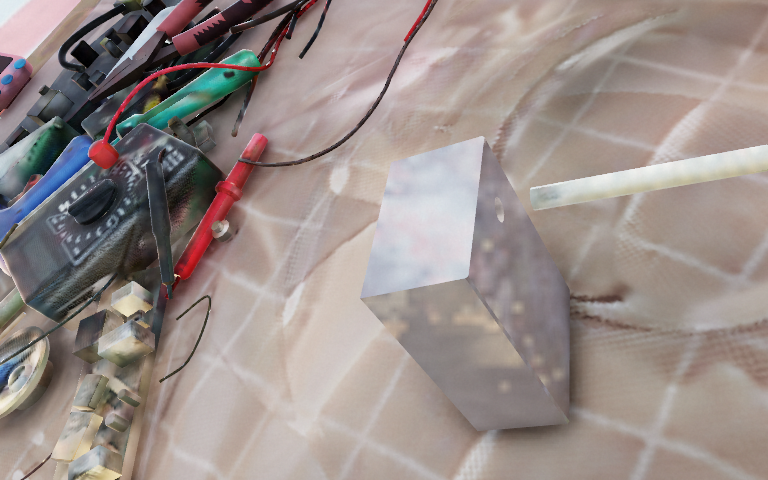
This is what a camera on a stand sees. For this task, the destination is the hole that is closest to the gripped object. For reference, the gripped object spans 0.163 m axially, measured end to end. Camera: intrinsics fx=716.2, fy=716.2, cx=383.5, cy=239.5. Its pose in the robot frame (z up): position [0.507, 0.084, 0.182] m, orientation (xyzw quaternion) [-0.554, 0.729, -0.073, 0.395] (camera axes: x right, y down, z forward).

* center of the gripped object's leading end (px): [532, 199]
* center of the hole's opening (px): [499, 209]
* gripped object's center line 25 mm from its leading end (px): [629, 179]
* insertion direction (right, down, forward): [-0.86, 0.20, 0.47]
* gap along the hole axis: 10 mm
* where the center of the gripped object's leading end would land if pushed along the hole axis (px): [498, 207]

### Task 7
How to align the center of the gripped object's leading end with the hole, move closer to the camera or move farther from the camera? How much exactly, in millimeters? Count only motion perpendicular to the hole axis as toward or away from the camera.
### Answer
0 mm

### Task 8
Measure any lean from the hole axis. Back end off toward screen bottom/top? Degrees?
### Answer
Toward screen bottom, 2°

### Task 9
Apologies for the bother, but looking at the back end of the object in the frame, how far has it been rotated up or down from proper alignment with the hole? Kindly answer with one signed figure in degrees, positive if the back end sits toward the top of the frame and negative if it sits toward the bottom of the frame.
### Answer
-2°

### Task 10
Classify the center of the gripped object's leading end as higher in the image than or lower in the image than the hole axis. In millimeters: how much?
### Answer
1 mm higher

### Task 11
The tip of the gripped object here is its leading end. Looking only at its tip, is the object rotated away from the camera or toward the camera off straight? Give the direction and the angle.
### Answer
Toward the camera, 5°

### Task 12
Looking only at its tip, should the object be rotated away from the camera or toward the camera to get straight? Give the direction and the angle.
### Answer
Away from the camera, 5°

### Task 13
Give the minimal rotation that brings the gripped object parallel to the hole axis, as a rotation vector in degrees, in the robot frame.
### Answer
[-5, 1, -2]
